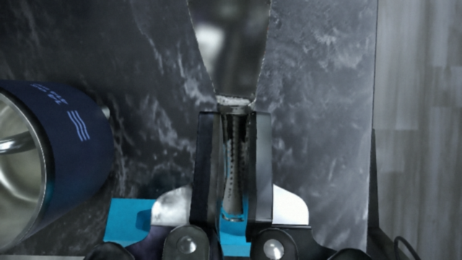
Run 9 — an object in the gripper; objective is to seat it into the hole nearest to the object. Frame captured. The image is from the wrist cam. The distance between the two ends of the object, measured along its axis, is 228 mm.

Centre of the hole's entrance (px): [240, 223]
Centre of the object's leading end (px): [236, 216]
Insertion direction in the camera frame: [0.02, 0.50, 0.87]
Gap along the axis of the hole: 18.2 mm
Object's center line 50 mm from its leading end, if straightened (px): [235, 181]
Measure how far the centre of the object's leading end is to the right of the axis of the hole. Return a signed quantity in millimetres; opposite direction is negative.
-2.6
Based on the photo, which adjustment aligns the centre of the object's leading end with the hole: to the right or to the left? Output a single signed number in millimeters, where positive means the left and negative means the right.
-2.6
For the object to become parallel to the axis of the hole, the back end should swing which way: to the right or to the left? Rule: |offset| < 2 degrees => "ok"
ok
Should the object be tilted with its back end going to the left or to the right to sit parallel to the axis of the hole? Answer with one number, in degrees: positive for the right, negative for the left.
-0.5
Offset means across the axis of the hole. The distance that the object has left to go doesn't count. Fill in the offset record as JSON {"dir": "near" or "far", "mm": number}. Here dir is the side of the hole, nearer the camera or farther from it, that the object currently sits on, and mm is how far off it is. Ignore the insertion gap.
{"dir": "near", "mm": 1.5}
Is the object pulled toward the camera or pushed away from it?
pulled
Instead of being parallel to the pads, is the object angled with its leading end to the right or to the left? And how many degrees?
Left, 0.3 degrees
